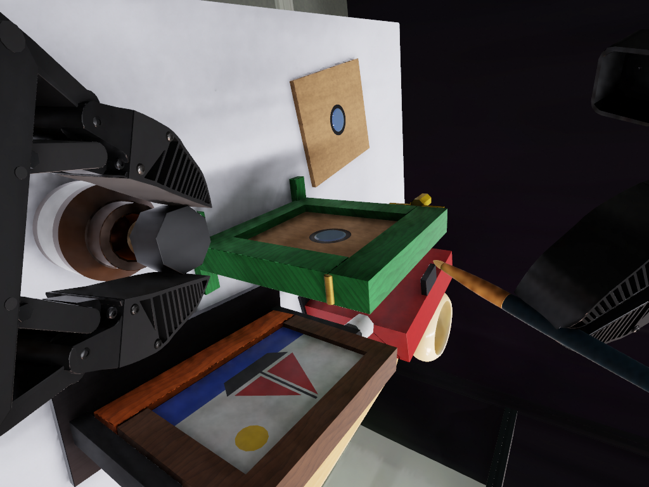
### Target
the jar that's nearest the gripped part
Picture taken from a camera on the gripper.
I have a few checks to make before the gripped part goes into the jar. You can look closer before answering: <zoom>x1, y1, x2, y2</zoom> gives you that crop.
<zoom>90, 160, 230, 300</zoom>
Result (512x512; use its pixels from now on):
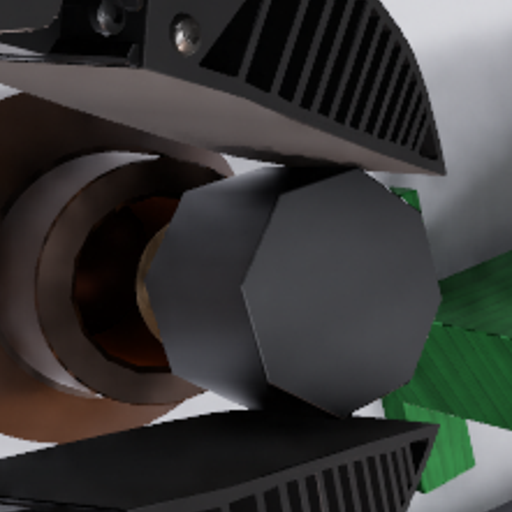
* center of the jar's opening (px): [166, 283]
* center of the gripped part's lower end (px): [200, 284]
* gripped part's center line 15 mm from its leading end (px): [275, 288]
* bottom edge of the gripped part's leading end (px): [186, 357]
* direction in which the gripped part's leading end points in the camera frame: [-0.88, -0.04, 0.46]
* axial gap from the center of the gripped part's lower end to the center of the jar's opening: 3 mm
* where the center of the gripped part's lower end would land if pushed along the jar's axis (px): [188, 282]
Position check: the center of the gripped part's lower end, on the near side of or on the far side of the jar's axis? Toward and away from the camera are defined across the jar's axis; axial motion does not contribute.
far side
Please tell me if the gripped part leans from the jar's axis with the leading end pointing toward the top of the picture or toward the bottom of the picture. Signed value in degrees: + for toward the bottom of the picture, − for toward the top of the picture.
6
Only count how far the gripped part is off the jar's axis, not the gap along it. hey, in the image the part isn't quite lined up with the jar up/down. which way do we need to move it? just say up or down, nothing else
down
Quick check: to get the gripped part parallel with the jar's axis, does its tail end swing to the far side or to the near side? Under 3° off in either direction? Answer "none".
near side
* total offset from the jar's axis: 3 mm
